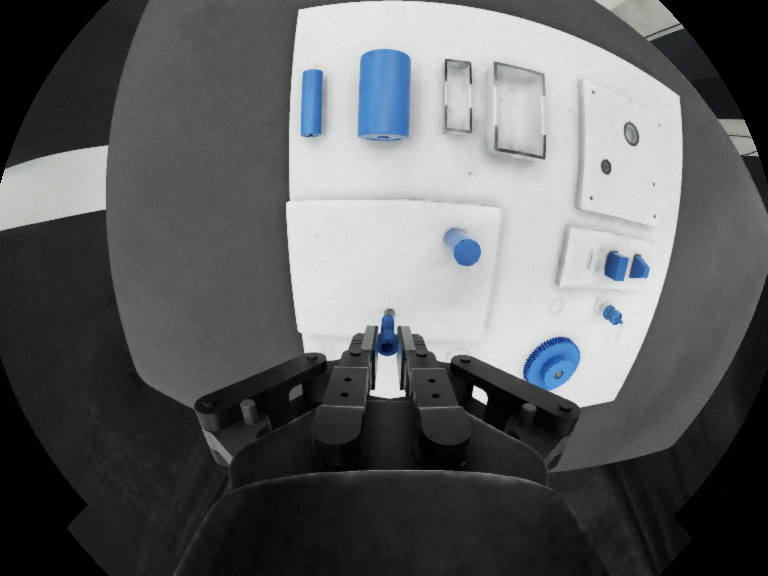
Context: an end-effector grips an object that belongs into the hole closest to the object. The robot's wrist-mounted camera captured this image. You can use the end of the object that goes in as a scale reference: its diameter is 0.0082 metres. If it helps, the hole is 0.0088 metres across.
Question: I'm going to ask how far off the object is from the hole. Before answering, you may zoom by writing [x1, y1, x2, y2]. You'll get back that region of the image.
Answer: [340, 260, 450, 370]
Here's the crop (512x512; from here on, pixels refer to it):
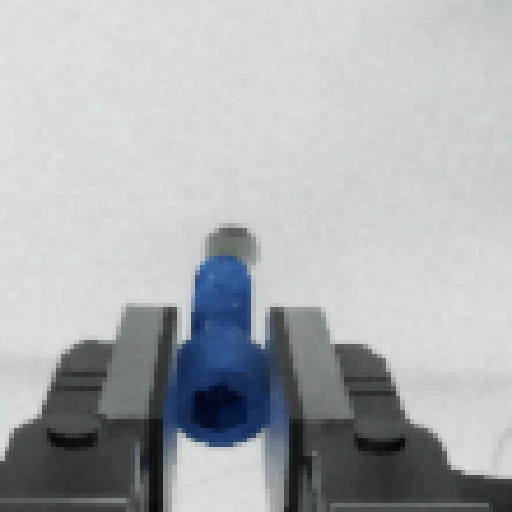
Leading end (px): (223, 279)
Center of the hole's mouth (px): (231, 251)
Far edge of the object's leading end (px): (221, 303)
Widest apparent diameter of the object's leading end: 58 px
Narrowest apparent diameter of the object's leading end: 48 px
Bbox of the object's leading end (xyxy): [194, 254, 252, 303]
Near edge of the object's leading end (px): (225, 254)
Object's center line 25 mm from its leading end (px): (220, 391)
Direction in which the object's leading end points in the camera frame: [0.03, -0.45, 0.89]
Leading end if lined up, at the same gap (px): (224, 335)
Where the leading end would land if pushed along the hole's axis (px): (230, 199)

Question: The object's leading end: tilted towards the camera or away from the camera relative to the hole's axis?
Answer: Towards

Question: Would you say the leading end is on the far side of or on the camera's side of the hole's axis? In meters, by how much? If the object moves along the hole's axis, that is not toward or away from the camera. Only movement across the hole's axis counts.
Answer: Camera's side, 0.009 m
